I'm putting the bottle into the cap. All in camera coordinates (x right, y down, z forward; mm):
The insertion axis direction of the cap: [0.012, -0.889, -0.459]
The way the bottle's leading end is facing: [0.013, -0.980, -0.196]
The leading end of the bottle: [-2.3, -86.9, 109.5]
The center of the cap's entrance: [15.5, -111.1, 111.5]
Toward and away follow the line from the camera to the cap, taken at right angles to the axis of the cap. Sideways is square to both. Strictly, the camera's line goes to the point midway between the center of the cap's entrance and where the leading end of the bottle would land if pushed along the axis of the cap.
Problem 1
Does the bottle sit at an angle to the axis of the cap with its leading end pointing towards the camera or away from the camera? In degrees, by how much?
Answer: 16° away
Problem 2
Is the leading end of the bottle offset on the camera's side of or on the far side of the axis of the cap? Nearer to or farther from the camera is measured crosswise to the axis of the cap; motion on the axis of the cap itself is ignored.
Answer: camera's side
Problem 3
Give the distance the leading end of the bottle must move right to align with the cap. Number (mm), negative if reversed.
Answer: 17.1
